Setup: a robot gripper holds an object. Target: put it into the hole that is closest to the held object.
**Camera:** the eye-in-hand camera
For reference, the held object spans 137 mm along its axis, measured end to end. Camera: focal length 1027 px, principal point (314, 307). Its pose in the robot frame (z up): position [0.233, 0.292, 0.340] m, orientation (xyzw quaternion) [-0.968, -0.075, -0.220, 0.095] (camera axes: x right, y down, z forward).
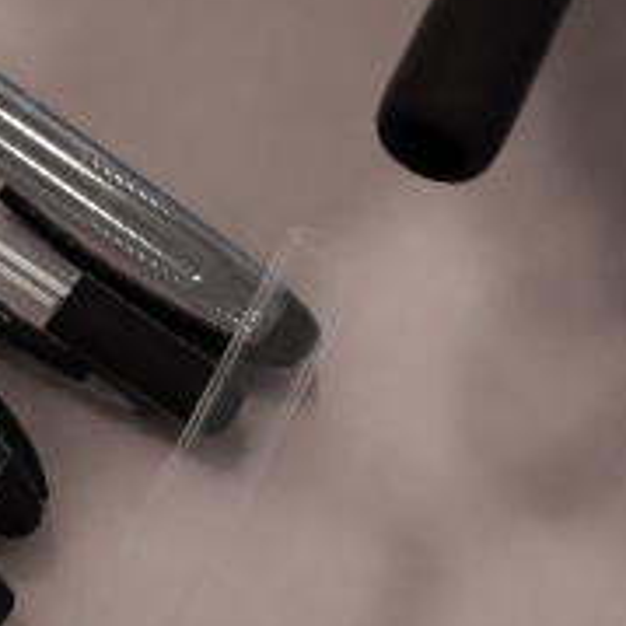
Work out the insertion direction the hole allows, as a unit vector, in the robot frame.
[0.35, 0.93, 0.05]
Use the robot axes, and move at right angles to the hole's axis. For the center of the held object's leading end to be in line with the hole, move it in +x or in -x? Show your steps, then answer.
Move right ≈ 3.0 mm, along [0.88, -0.35, 0.33]
Move away from the camera ≈ 1.7 mm, along [0.33, -0.08, -0.94]
x: 3.0 × 0.88 + 1.7 × 0.33 = 3.2 mm
=> +x
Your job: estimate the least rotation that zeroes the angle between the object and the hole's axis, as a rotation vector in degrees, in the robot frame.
[-7, 3, -2]
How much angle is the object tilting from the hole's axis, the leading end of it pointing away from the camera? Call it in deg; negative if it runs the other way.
-8
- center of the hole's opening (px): (429, 148)
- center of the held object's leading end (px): (328, 248)
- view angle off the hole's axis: 61°
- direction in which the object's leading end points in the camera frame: [0.45, -0.88, 0.18]
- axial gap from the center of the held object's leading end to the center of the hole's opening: 10.9 mm
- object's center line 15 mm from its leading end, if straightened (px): (223, 450)
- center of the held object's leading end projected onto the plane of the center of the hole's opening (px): (395, 118)
